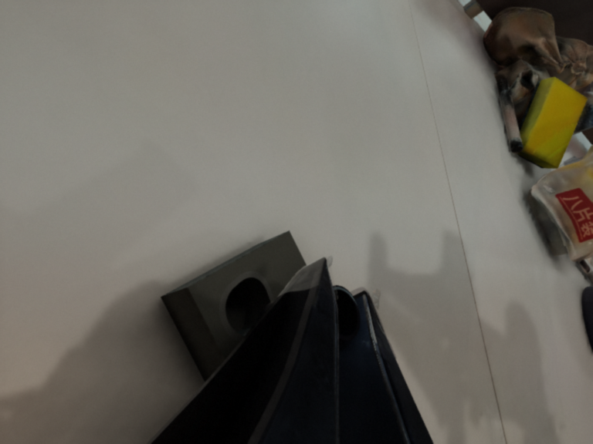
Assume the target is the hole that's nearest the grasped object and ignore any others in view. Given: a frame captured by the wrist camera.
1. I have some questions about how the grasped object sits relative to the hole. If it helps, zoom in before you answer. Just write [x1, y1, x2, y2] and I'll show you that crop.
[160, 200, 360, 400]
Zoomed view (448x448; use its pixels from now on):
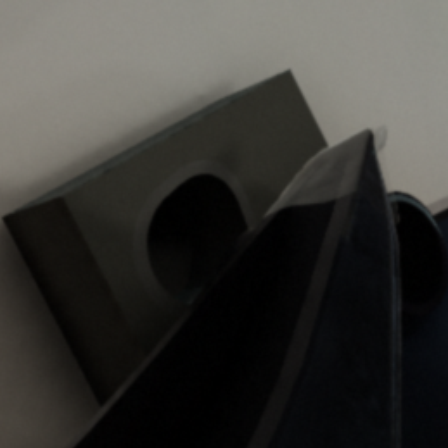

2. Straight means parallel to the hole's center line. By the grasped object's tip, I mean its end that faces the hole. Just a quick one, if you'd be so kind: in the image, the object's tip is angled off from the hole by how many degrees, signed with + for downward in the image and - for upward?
+5.7°

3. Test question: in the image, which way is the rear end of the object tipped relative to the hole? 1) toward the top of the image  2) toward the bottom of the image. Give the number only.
1

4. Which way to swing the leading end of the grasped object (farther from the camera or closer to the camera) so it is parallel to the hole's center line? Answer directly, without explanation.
farther

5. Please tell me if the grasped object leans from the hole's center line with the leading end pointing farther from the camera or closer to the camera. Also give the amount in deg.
3.9° closer

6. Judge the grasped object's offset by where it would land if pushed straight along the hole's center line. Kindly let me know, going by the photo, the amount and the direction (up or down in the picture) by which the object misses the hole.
Down, 8.0 mm

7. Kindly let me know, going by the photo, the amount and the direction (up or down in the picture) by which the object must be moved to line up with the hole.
Up, 8.0 mm

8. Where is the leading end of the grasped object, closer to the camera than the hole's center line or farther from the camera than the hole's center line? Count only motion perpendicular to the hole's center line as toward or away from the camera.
farther

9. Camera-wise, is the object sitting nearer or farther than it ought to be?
farther

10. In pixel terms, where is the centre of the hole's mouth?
x=203, y=237

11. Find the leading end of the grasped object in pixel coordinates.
x=255, y=285

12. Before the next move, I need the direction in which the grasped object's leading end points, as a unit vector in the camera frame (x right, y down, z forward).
[-0.66, 0.37, 0.66]

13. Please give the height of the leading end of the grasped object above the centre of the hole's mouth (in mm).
7.1

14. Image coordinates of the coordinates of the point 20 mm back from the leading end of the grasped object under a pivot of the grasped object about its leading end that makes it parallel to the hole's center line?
x=344, y=278

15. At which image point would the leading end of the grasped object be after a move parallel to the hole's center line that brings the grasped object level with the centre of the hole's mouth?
x=228, y=288
